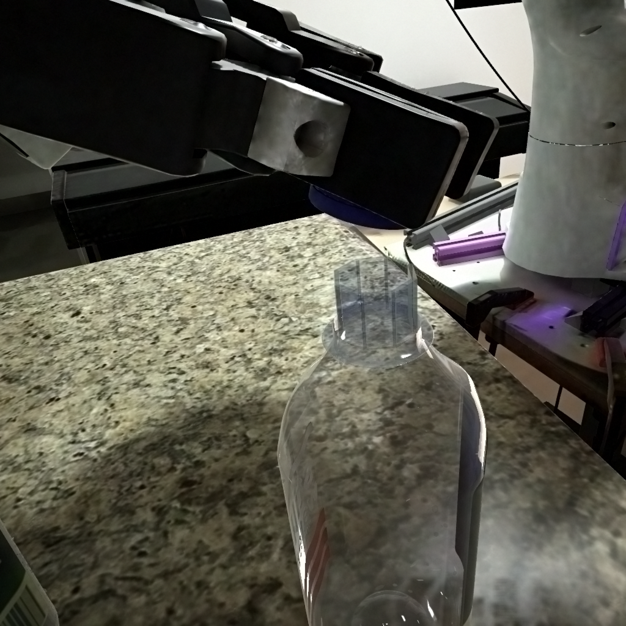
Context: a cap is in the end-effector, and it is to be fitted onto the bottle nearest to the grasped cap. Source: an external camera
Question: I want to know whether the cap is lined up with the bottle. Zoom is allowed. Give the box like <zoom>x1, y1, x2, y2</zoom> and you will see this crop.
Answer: <zoom>250, 80, 460, 290</zoom>
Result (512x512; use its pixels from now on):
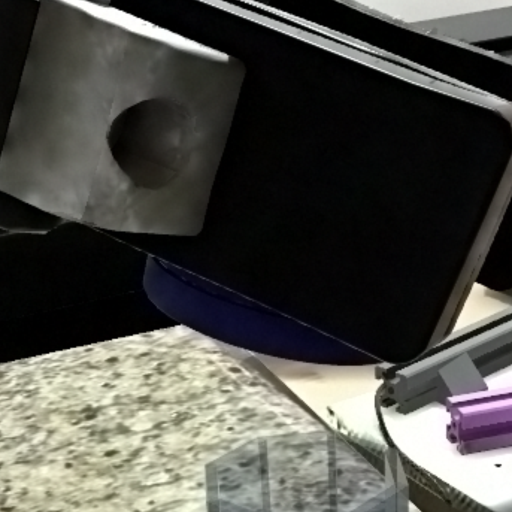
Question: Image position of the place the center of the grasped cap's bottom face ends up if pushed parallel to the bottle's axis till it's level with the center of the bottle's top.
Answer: (285, 472)
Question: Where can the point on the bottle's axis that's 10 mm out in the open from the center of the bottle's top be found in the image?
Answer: (299, 392)
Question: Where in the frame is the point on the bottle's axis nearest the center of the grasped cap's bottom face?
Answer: (295, 312)
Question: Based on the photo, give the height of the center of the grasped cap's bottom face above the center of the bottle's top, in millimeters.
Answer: 19.2 mm
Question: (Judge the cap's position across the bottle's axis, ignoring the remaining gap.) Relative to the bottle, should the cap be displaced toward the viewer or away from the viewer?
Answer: Toward the viewer
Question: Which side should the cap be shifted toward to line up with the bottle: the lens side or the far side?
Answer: the lens side
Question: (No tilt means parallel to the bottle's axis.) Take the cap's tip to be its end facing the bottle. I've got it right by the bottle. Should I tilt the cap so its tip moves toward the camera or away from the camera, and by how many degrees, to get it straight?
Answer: Tip away from the camera, 2°
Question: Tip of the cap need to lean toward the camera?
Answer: No
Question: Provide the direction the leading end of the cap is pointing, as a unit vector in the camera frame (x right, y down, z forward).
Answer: [-0.19, 0.85, 0.49]
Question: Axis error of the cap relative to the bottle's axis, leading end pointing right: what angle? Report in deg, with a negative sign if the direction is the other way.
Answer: -17
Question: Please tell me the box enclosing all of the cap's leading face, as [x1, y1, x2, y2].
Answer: [142, 263, 411, 366]
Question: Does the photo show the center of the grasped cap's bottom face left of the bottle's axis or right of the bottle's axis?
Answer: left
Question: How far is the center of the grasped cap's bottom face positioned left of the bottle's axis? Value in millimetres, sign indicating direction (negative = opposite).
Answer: 2.0
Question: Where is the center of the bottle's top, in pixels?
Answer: (303, 474)
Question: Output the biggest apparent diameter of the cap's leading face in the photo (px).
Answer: 275 px
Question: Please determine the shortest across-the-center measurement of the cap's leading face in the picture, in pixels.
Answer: 84 px
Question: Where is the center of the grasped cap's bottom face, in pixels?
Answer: (277, 311)
